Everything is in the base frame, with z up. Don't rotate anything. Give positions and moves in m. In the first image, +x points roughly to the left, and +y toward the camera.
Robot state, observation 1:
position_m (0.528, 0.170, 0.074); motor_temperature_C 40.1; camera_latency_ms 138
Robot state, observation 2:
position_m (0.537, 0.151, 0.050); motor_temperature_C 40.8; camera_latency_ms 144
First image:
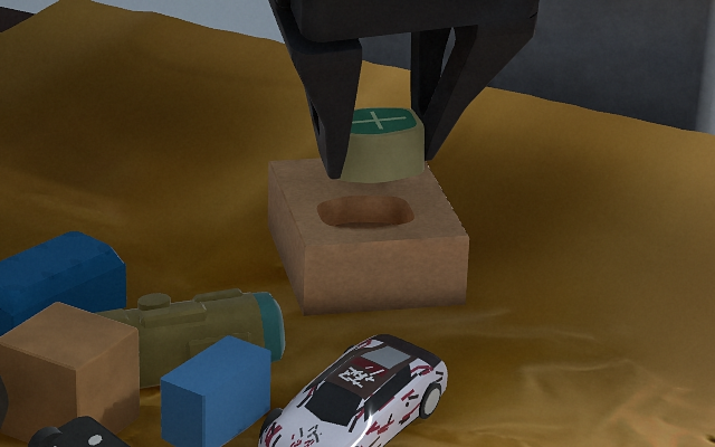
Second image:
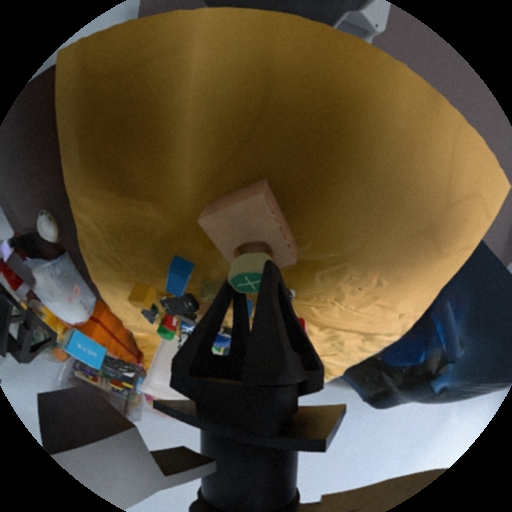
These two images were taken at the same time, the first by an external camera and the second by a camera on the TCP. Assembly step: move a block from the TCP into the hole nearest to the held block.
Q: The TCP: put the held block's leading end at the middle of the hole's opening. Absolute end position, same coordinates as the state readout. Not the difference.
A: (0.540, 0.154, 0.035)
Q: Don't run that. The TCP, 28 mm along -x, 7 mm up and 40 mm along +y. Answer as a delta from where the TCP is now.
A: (-0.028, 0.040, 0.007)
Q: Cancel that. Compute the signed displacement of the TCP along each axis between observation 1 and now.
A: (0.009, -0.019, -0.024)
